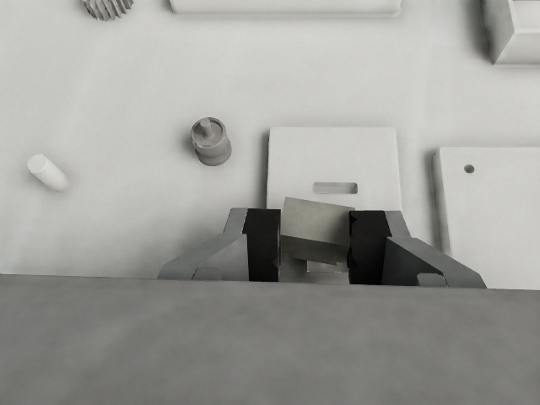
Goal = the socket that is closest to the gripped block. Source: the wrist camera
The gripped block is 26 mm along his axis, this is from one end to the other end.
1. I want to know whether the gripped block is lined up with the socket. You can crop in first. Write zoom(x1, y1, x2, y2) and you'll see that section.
zoom(220, 140, 390, 310)
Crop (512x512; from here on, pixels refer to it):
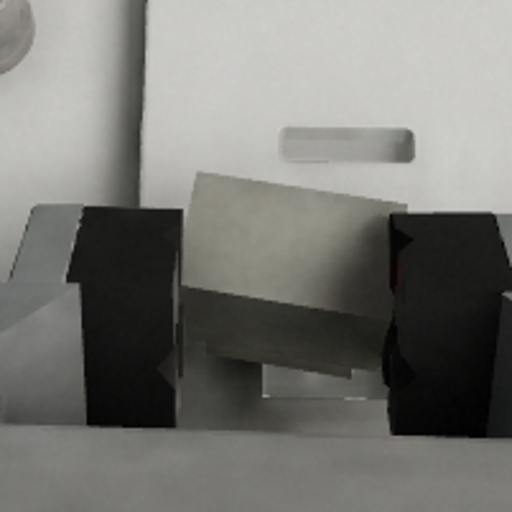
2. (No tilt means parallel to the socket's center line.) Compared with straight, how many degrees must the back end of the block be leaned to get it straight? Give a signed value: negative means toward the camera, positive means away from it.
-3°
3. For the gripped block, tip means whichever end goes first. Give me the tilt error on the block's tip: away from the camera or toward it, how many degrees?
Toward the camera, 3°
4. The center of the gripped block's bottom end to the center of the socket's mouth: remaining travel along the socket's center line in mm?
4.4 mm
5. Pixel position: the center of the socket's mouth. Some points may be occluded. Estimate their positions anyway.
(342, 355)
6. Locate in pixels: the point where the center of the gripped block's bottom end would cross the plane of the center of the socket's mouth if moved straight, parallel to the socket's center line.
(281, 342)
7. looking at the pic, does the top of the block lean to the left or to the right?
left
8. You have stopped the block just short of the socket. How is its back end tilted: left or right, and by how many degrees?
Left, 2°
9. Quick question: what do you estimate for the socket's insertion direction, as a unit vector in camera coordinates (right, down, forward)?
[0.04, 0.37, 0.93]
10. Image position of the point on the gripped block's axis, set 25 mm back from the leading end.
(290, 248)
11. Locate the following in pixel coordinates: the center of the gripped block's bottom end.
(283, 332)
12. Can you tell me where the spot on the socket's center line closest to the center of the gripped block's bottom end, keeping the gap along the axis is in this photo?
(346, 345)
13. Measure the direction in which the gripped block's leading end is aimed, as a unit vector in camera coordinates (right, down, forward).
[0.06, 0.42, 0.90]
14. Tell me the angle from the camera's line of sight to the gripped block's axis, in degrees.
19°
